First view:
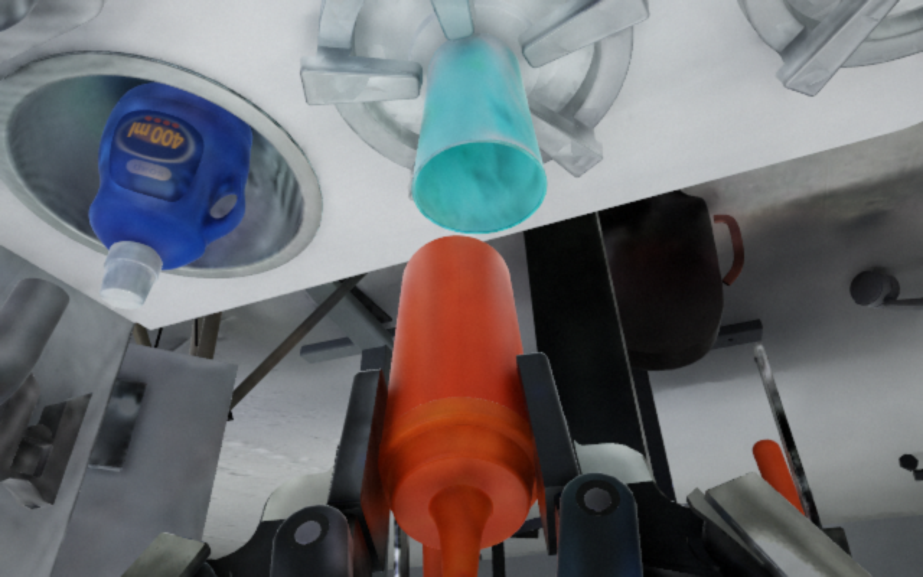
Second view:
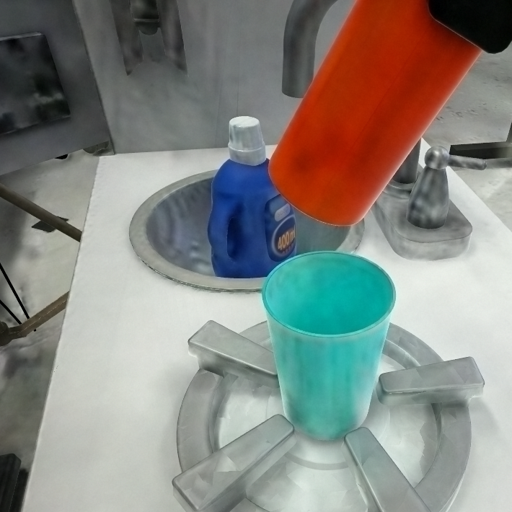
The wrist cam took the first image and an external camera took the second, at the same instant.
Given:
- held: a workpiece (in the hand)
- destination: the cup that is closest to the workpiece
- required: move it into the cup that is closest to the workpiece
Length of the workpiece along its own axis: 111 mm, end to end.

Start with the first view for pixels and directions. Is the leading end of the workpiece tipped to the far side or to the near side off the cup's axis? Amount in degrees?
26.3 deg to the far side
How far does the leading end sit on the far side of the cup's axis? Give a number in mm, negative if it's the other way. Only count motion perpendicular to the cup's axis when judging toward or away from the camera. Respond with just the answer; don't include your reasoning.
6.1
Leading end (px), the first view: (456, 282)
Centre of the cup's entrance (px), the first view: (479, 191)
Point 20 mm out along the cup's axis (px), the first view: (481, 234)
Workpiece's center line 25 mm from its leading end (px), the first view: (457, 323)
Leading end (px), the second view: (317, 190)
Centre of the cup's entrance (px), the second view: (329, 289)
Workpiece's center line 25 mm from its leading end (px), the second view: (353, 127)
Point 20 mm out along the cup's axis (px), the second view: (331, 244)
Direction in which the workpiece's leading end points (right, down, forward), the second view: [-0.51, 0.64, 0.58]
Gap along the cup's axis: 35.2 mm
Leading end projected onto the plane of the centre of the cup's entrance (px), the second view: (316, 272)
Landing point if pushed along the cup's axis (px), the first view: (454, 203)
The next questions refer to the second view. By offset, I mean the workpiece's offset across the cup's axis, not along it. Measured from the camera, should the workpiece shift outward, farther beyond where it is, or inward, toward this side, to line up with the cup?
Inward
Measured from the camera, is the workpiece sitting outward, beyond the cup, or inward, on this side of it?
Outward
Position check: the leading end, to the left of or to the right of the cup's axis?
Left
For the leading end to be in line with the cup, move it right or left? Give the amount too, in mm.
5.1 mm right
